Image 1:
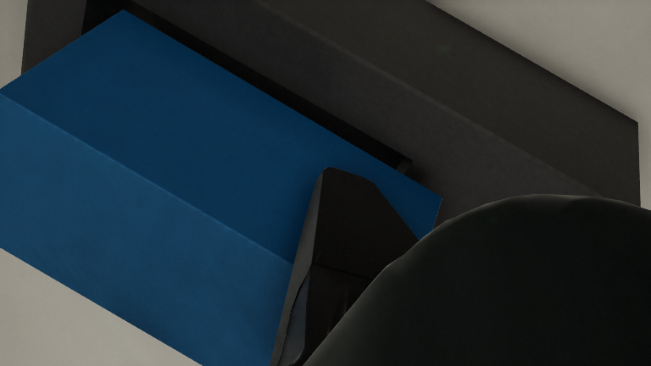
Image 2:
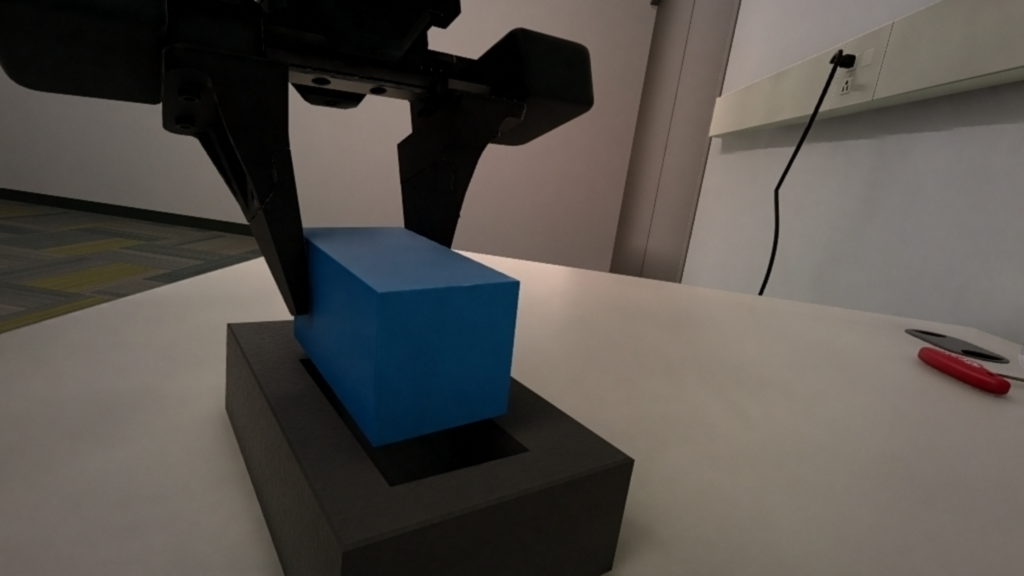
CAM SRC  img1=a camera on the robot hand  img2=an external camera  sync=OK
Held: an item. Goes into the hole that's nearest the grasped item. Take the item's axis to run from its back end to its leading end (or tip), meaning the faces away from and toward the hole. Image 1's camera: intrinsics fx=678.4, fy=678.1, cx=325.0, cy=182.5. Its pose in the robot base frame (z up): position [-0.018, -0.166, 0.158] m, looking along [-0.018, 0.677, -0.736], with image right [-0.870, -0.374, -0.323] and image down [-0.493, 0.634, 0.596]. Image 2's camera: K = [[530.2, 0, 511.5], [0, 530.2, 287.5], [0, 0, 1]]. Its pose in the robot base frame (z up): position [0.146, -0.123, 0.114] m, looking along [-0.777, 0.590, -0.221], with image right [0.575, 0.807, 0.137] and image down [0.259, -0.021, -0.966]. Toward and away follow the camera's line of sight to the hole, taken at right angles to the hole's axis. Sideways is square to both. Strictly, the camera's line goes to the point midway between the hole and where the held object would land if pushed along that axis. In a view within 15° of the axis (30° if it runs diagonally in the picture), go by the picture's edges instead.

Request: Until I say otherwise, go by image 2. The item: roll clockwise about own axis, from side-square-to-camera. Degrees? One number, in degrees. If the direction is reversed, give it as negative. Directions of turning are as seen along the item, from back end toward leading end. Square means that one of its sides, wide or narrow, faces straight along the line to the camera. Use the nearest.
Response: -22.9
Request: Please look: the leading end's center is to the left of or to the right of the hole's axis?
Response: Left
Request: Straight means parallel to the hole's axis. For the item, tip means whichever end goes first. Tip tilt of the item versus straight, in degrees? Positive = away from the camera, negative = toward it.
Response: +2.2°
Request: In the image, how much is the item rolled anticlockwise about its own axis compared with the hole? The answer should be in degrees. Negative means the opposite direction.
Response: -0.5
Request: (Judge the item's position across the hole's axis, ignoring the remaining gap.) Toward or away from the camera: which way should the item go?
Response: Toward the camera
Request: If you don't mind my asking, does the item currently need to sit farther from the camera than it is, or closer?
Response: closer
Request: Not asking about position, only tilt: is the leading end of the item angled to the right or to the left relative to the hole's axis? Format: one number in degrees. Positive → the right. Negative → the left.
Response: +2.7
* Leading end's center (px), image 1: (253, 165)
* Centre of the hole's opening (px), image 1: (226, 133)
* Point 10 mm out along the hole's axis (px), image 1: (208, 156)
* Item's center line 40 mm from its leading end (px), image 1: (169, 277)
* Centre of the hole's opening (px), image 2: (400, 399)
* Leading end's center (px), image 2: (388, 370)
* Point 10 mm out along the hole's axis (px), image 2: (403, 370)
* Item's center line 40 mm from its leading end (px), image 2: (392, 250)
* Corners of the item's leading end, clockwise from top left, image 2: (293, 336), (396, 323), (507, 414), (373, 448)
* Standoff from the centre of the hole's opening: 6 mm
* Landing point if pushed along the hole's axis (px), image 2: (386, 387)
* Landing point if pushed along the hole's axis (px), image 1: (263, 151)
